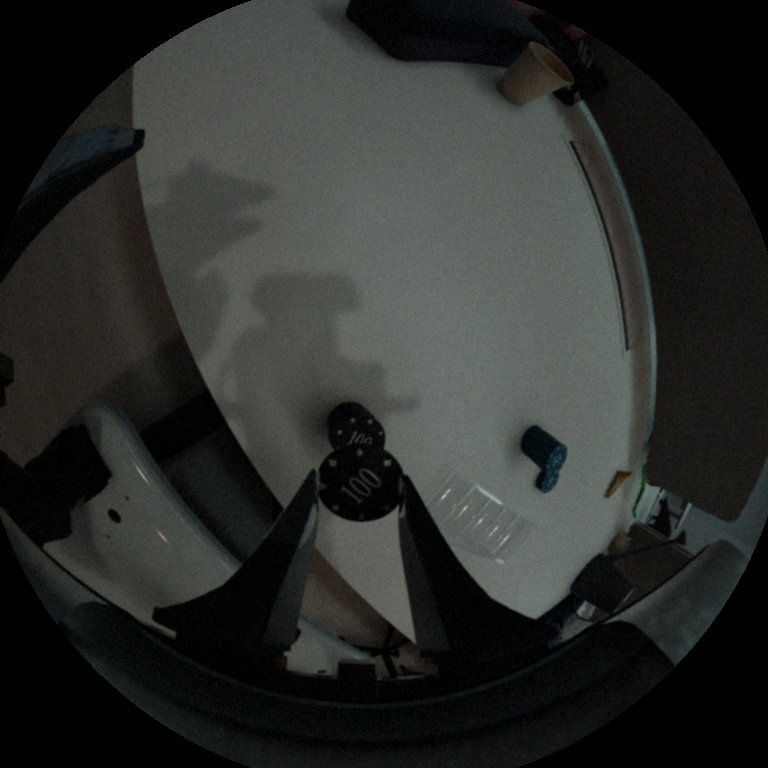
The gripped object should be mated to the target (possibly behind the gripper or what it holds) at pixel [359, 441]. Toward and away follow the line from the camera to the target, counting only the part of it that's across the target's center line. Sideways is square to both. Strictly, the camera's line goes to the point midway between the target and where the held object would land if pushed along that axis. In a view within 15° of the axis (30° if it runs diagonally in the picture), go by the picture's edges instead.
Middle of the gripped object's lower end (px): [360, 483]
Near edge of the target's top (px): [348, 418]
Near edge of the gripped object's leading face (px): [342, 446]
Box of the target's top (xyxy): [332, 415, 385, 465]
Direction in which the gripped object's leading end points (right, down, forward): [-0.06, -0.15, 0.99]
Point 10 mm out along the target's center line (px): [362, 446]
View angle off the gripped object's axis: 29 deg
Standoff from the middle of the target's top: 0.0763 m
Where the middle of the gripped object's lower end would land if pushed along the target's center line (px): [336, 425]

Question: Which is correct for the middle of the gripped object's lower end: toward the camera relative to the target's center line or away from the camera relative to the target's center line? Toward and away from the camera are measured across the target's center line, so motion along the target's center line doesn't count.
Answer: Toward

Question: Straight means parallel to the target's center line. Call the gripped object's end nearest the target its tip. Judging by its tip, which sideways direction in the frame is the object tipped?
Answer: Right

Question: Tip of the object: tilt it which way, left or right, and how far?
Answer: 11° to the left

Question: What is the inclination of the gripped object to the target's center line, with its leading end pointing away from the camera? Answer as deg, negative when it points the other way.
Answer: 8

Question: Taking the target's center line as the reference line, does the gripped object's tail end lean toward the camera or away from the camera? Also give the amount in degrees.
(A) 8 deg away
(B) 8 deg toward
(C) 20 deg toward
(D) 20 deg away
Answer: B

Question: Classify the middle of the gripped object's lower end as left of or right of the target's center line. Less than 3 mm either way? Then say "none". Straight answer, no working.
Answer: Left

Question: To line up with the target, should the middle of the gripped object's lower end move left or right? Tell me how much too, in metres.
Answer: Right, 0.0098 m
